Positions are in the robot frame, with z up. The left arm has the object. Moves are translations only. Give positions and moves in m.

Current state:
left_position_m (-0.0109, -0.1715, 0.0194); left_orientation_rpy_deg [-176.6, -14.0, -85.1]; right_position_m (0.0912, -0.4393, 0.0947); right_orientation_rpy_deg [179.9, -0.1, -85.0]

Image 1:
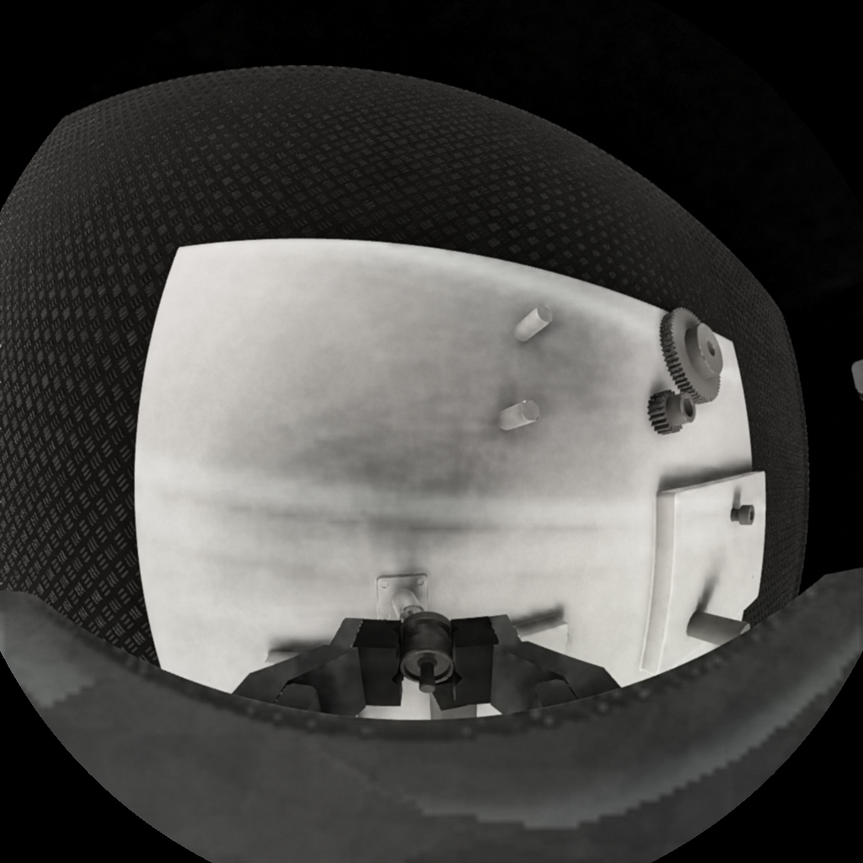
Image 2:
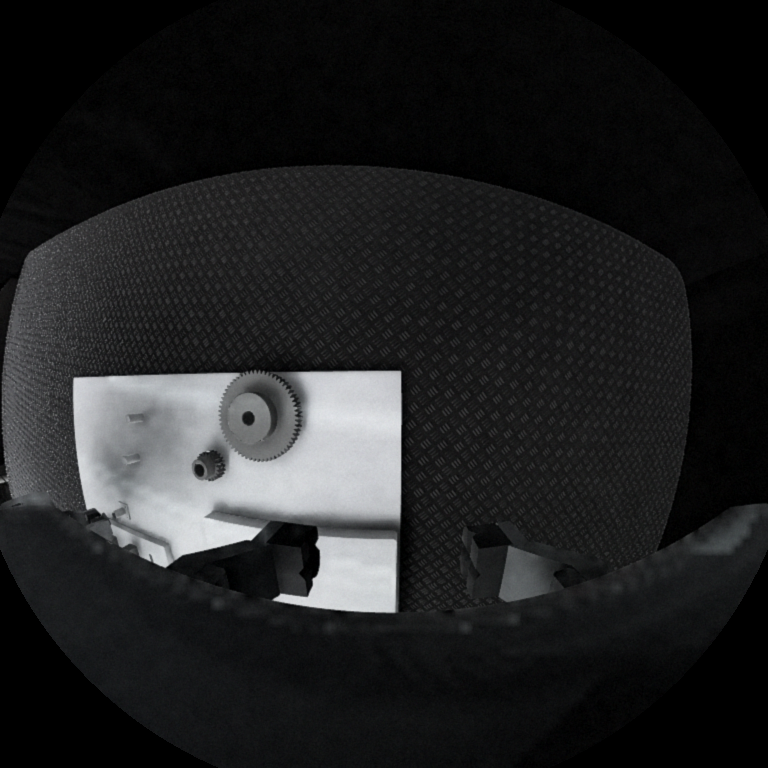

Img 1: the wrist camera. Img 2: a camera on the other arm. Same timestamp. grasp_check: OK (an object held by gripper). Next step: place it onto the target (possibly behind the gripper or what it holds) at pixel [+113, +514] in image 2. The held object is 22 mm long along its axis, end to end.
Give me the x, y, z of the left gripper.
(-0.0109, -0.1715, 0.0194)
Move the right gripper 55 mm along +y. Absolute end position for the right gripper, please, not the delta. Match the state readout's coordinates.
(0.0912, -0.3843, 0.0947)
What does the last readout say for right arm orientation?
[179.9, -0.1, -85.0]
